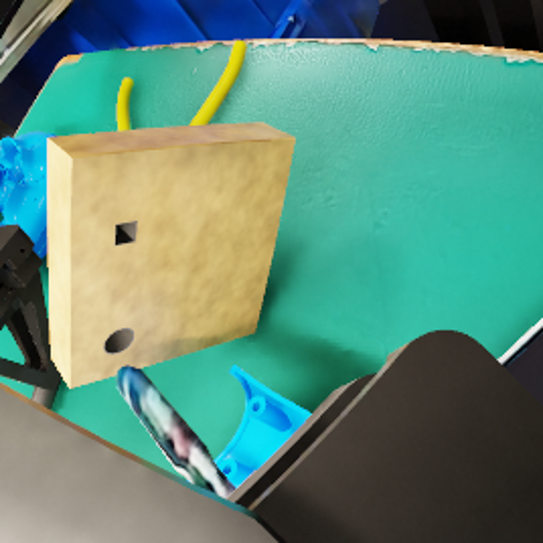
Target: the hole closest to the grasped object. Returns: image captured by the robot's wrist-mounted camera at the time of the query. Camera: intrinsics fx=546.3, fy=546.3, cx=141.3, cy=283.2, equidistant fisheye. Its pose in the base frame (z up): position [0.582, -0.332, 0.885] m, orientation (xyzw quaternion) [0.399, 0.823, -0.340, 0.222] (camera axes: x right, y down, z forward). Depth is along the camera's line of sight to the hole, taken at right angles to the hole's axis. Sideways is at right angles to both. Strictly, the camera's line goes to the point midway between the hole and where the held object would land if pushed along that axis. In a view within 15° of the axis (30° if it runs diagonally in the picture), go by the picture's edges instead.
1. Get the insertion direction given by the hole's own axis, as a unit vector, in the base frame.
[-0.06, -1.00, 0.00]
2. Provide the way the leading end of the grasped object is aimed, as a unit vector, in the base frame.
[-0.04, -1.00, 0.00]
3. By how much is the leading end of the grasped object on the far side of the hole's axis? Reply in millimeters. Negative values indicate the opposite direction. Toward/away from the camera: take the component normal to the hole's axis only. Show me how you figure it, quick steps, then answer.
Leading end at (123,370), hole at (119,341)
Gap along the axis ≈ 10.7 mm
Pushed straight in, it lands at (111,354)
Its miss has a component of 6.2 px farther from the camera
Scale that way ≈ 1.69 px/mm
Offset = 6.2 / 1.69 = 3.7 mm
Answer: 3.7
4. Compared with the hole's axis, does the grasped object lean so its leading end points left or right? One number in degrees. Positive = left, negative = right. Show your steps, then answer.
Leading end at (123,370)
50 mm back along its center line: (191,457)
If it were straight, that would be at (189,459)
The difference has a component of 2.3 px right
At about 2.96 px/mm, that's 2.3 / 2.96 = 0.8 mm
Its rear end leans asin(0.8 / 50) = 1° that way, so its leading end points left
Answer: 1
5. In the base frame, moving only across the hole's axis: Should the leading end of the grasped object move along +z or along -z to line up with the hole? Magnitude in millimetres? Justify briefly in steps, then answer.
Move right ≈ 5.9 mm, along [-0.93, 0.05, -0.35]
Move farther from the camera ≈ -3.7 mm, along [0.35, -0.02, -0.94]
z: 5.9 × -0.35 + -3.7 × -0.94 = 1.4 mm
Answer: 1.4 mm +z
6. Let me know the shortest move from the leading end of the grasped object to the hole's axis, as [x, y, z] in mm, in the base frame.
[-6.8, 0.4, 1.4]
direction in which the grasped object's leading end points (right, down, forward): [-0.48, -0.48, 0.73]
